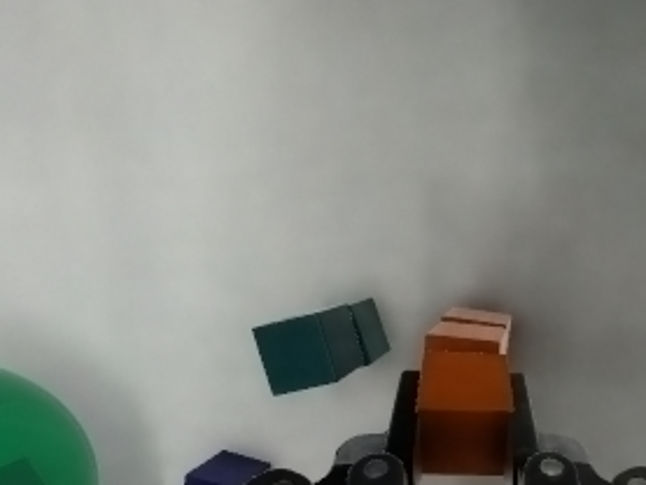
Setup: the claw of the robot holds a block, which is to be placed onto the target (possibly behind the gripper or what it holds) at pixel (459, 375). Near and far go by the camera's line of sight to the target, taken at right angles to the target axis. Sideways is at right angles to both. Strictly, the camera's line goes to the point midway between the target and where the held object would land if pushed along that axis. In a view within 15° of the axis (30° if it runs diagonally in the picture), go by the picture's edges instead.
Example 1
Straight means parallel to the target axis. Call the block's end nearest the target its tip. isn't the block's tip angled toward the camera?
yes
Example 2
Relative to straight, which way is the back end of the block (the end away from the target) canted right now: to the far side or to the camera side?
Far side
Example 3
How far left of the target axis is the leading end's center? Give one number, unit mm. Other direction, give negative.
-2.5
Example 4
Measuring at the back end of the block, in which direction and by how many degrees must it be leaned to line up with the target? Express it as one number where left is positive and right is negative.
+19°
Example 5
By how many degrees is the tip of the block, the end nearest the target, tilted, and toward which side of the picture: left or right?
19° to the left
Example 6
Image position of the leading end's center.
(463, 383)
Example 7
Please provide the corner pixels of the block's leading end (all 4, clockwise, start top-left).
(423, 349), (507, 353), (500, 414), (422, 412)
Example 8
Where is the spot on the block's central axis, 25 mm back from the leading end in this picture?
(463, 443)
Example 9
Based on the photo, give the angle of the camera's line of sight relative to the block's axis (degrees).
40 degrees
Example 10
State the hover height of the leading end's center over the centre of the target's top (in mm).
9.4 mm
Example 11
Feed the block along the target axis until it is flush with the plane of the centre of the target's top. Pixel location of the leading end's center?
(468, 375)
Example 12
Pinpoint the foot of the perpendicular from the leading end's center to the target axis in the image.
(454, 383)
